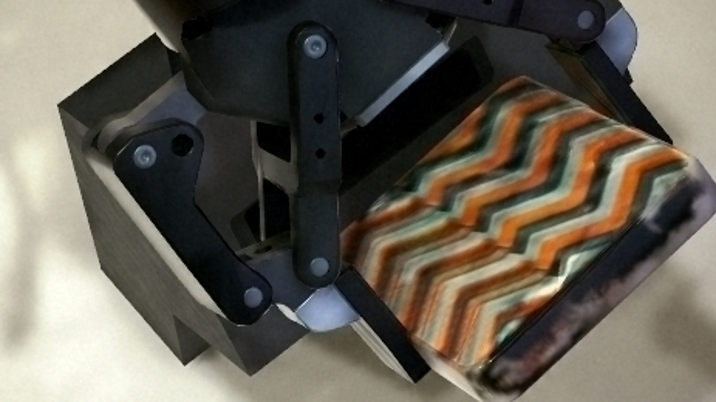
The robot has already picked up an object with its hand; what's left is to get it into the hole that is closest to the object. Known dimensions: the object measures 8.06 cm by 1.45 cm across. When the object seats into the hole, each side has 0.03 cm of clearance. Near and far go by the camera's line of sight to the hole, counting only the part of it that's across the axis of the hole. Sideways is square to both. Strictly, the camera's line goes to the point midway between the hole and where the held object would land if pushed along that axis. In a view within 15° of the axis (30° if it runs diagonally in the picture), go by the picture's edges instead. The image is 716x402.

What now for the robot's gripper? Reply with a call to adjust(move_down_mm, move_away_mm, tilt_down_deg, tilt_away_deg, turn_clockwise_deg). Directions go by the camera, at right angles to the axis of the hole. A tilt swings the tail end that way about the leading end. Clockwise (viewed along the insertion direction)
adjust(0.7, 2.3, 2, 12, 7)
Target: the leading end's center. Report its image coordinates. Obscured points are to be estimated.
[423, 185]
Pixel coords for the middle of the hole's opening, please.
[364, 148]
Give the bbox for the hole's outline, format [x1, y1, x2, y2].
[242, 45, 483, 252]
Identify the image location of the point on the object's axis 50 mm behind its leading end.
[504, 231]
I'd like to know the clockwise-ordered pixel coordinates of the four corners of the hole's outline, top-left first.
[242, 213], [465, 45], [483, 84], [262, 252]
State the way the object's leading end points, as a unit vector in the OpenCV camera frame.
[-0.36, -0.24, 0.90]
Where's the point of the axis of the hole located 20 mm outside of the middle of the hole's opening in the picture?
[402, 174]
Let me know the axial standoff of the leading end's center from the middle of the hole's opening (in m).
0.033 m
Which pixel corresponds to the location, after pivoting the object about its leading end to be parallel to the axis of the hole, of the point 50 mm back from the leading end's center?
[527, 255]
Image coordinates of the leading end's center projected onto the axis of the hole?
[427, 191]
